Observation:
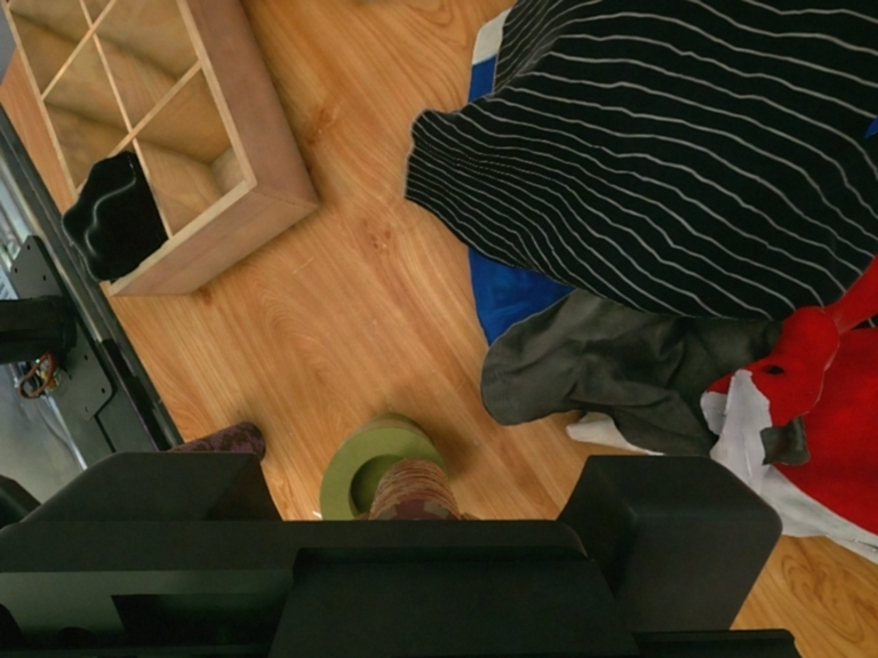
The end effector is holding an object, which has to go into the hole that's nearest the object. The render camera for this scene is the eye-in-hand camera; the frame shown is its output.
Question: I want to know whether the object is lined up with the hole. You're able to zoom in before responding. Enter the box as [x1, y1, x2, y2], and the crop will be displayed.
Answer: [320, 370, 540, 590]
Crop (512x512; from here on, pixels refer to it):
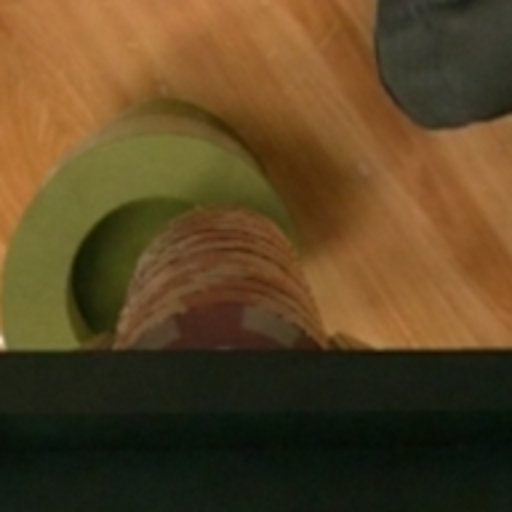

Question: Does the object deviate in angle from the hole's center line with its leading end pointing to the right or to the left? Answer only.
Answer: right

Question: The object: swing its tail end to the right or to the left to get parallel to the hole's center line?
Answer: right

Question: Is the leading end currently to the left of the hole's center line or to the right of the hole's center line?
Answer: right
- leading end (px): (218,295)
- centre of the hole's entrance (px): (155,287)
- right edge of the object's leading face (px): (304,278)
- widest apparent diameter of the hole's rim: 189 px
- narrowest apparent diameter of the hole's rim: 172 px
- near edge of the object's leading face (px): (206,205)
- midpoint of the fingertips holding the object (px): (217,355)
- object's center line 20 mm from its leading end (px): (219,328)
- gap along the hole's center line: 9.0 mm
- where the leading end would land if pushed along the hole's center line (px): (215,282)
